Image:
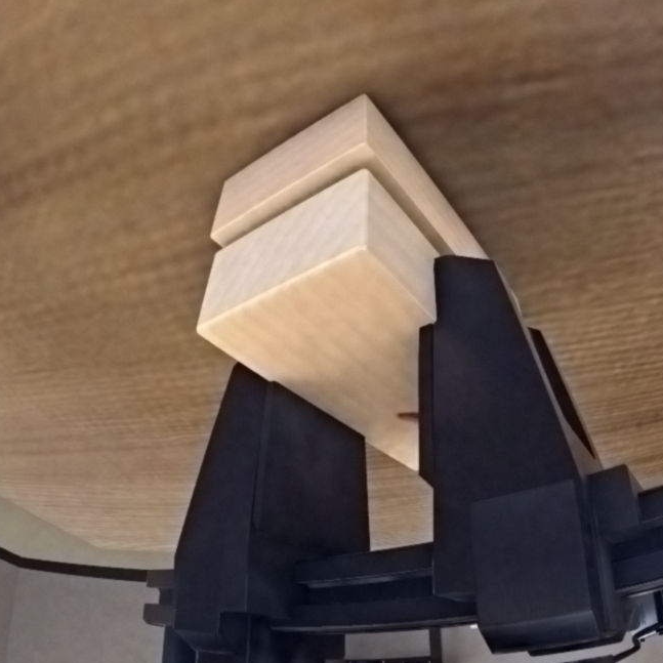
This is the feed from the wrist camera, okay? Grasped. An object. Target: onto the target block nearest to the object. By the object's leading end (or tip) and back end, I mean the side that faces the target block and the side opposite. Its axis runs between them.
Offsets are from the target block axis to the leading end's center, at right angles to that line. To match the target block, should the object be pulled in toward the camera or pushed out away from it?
Pulled in

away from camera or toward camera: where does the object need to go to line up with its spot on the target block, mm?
toward camera, 1.9 mm
